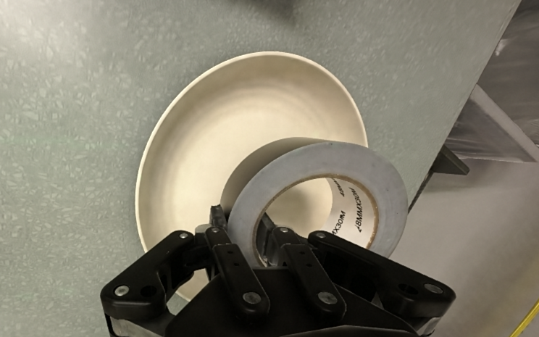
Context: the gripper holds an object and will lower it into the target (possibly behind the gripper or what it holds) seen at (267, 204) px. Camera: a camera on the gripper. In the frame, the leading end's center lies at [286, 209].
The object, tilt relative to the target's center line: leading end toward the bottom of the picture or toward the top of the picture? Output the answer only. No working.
Up

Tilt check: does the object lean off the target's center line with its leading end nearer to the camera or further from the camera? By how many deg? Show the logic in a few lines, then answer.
Leading end at [286, 209]
30 mm back along its center line: [300, 223]
If it were straight, that would be at [312, 219]
The difference has a component of 7.3 px nearer to the camera
At about 1.02 px/mm, that's 7.3 / 1.02 = 7.2 mm
Its tail end leans asin(7.2 / 30) = 14° that way, so its leading end points further from the camera
=> 14° further

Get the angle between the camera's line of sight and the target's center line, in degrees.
37

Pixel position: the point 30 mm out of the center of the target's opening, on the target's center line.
[287, 212]

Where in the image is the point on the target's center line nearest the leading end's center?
[286, 212]

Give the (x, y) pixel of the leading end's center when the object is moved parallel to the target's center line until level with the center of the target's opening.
[267, 201]

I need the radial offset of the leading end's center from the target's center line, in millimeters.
2.9
